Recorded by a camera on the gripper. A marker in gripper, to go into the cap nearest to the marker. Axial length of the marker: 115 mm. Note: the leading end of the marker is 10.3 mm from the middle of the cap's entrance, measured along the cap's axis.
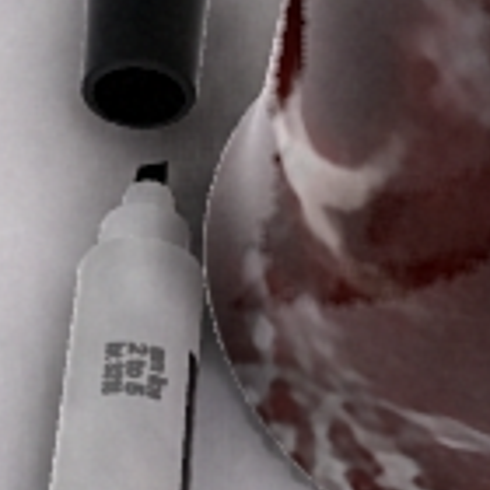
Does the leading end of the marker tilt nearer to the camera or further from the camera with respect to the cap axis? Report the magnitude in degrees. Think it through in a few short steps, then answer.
Leading end at [155, 165]
30 mm back along its center line: [138, 341]
If it were straight, that would be at [137, 356]
The difference has a component of 13.9 px nearer to the camera
At about 3.42 px/mm, that's 13.9 / 3.42 = 4.1 mm
Its back end leans asin(4.1 / 30) = 8° that way, so its leading end points further from the camera
So: Further, 8 degrees

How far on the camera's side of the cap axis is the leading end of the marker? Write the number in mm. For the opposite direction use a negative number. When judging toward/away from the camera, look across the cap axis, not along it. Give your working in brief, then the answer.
Leading end at [155, 165], cap at [138, 96]
Gap along the axis ≈ 10.3 mm
Pushed straight in, it lands at [160, 105]
Its miss has a component of 7.1 px further from the camera
Scale that way ≈ 4.27 px/mm
Offset = 7.1 / 4.27 = 1.7 mm
So: -1.7

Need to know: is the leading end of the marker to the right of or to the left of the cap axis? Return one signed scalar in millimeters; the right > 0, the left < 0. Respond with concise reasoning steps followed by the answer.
Leading end at [155, 165], cap at [138, 96]
Gap along the axis ≈ 10.3 mm
Pushed straight in, it lands at [160, 105]
Its miss has a component of 23.3 px to the right
Scale that way ≈ 7.0 px/mm
Offset = 23.3 / 7.0 = 3.3 mm
So: 3.3
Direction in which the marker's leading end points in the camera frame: [0.11, -0.83, 0.54]
